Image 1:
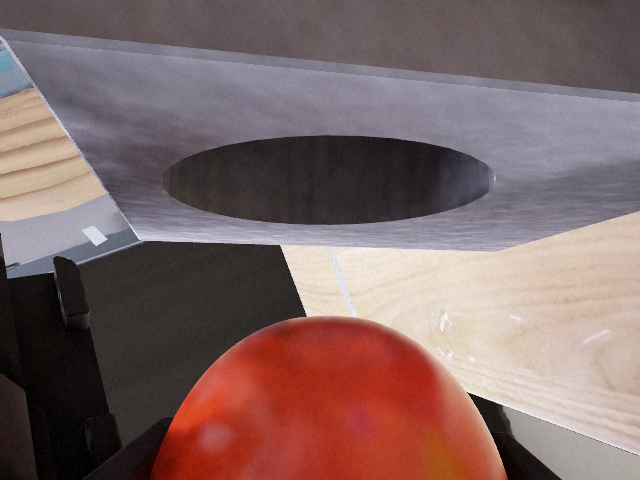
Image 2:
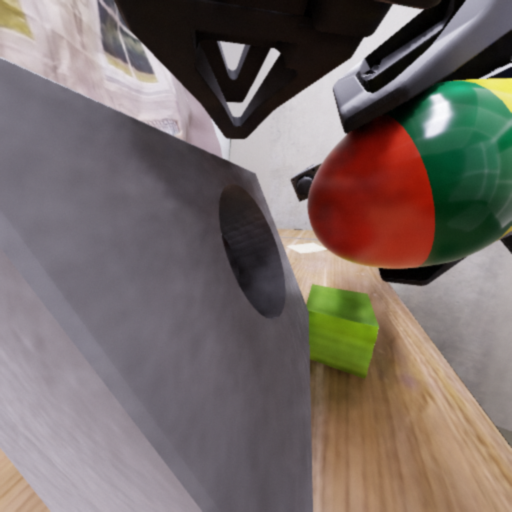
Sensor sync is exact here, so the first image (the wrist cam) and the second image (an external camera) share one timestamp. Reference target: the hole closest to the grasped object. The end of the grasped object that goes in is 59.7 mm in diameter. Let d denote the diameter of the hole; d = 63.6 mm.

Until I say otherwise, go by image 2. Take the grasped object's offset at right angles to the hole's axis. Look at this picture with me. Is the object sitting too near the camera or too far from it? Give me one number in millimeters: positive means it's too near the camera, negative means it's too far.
-8.1 mm
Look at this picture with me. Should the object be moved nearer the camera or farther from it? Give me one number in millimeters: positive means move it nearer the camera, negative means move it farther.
+8.1 mm
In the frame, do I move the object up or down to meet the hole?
down
